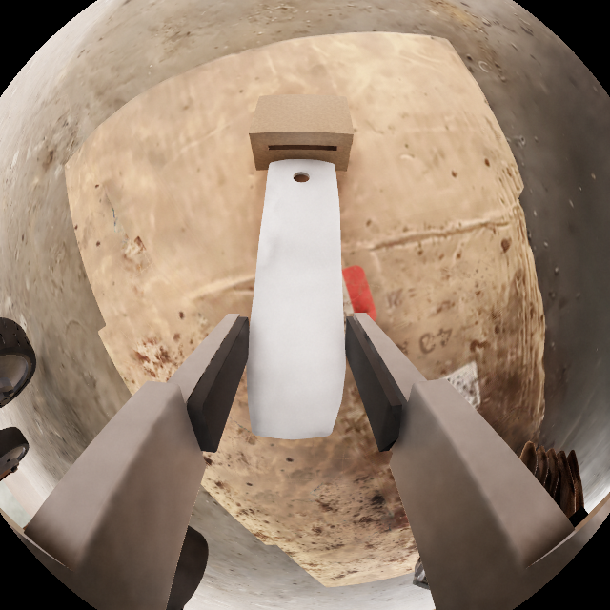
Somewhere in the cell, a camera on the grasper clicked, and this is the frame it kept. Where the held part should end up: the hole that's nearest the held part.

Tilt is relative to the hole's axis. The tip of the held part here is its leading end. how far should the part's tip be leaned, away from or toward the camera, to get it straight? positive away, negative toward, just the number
-5.8°

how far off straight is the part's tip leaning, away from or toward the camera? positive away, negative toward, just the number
+5.8°

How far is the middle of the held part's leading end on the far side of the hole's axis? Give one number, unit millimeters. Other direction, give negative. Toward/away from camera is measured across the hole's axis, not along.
+7
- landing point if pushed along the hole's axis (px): [303, 156]
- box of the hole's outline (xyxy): [268, 145, 337, 150]
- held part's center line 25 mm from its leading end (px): [301, 192]
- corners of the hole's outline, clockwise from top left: [268, 145], [337, 146], [336, 150], [268, 150]
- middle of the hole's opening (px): [302, 147]
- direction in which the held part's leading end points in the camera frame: [0.02, -0.93, 0.37]
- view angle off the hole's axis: 38.7 deg

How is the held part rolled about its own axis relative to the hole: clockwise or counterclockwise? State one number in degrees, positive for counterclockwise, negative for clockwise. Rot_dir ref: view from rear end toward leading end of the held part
-0.7
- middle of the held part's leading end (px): [303, 160]

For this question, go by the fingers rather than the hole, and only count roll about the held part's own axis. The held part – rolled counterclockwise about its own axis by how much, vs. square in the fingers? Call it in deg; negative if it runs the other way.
-0.1
